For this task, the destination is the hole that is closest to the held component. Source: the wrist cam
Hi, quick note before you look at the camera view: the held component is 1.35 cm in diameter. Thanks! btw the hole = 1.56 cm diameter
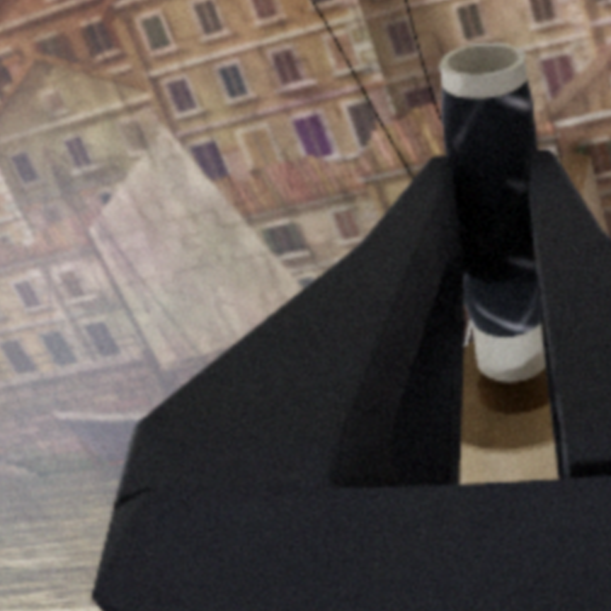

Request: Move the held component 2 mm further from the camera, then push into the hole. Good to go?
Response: Not yet. That move goes the wrong way. Swing the held component's tail end 9 degrees to the left, pivoting on its leading end. Move the held component 2 mm nearer to the camera. Then push it straight in.

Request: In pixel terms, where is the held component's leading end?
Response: [513, 358]

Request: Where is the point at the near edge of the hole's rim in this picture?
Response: [533, 410]

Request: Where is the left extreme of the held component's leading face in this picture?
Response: [477, 365]

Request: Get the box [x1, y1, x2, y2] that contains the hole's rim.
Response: [476, 348, 570, 413]

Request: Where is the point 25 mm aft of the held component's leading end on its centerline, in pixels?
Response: [499, 228]

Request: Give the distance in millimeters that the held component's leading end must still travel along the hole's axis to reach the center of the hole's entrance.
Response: 3 mm

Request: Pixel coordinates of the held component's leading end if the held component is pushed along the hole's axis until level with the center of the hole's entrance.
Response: [518, 374]

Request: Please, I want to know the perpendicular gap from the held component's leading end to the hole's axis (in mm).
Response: 2
